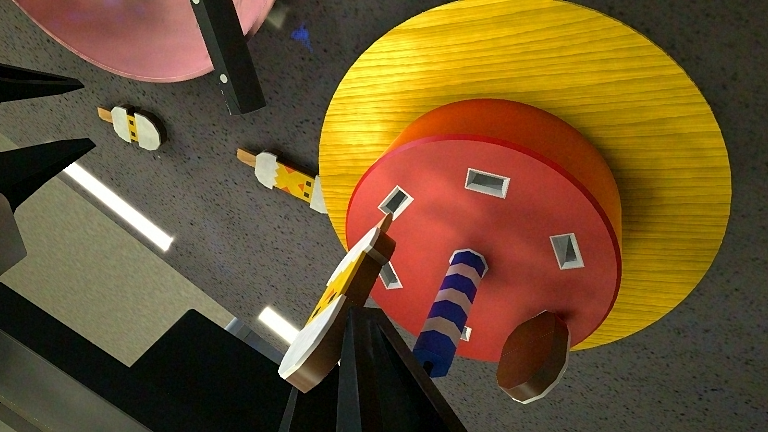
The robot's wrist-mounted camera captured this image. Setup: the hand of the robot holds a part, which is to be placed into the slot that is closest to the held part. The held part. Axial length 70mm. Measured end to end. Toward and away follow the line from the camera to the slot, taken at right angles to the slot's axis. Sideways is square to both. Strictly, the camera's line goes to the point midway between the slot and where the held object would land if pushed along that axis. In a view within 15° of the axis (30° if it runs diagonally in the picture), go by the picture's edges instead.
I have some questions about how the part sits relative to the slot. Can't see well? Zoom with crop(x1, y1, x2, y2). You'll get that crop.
crop(330, 190, 450, 310)
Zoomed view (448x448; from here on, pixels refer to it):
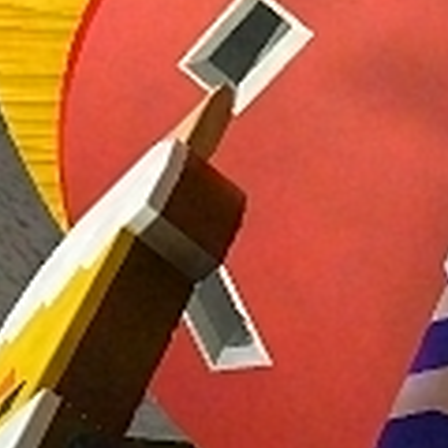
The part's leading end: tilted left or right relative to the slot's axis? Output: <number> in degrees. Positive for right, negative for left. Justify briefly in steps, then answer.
Leading end at [207, 106]
30 mm back along its center line: [98, 311]
If it were straight, that would be at [73, 295]
The difference has a component of 29.8 px right
At about 12.13 px/mm, that's 29.8 / 12.13 = 2.5 mm
Its rear end leans asin(2.5 / 30) = 5° that way, so its leading end points left
Answer: -5
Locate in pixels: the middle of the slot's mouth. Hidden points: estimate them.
[244, 50]
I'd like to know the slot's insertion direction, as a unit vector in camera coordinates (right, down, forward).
[0.37, -0.52, 0.77]
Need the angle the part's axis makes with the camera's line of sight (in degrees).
40 degrees
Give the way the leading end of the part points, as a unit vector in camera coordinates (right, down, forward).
[0.30, -0.56, 0.77]
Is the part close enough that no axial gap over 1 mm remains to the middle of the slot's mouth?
no
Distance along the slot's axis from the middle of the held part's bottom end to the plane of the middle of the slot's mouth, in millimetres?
10.8 mm
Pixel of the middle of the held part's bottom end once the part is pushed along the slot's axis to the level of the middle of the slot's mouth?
[247, 50]
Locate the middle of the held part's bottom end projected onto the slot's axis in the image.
[204, 106]
